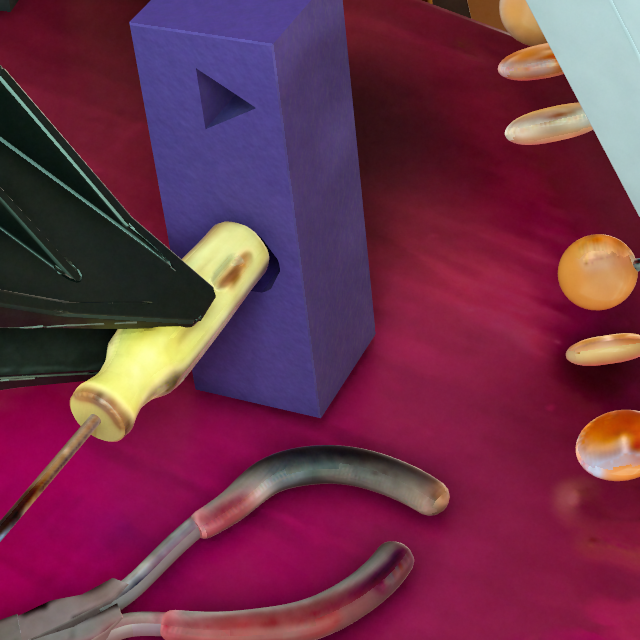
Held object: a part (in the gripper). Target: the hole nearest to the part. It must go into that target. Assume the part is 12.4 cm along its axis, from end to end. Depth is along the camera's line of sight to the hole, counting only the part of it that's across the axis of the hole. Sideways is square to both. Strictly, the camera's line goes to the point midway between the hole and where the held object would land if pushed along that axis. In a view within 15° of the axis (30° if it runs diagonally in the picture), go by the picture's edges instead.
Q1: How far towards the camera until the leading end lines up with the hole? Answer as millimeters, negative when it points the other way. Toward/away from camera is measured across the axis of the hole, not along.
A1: -5.4

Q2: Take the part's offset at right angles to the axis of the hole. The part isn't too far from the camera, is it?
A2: No, it isn't.

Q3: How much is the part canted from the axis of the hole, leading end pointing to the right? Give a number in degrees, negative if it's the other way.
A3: 2

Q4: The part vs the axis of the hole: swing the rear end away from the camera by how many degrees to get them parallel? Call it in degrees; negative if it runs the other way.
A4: -5

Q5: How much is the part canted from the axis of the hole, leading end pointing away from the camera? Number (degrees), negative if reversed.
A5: -5
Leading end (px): x=242, y=246
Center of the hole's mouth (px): x=242, y=259
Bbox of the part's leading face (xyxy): [212, 219, 271, 273]
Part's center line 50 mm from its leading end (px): x=134, y=372
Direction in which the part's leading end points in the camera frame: [0.48, -0.62, 0.62]
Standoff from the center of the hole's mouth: 1.7 mm
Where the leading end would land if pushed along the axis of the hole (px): x=244, y=242
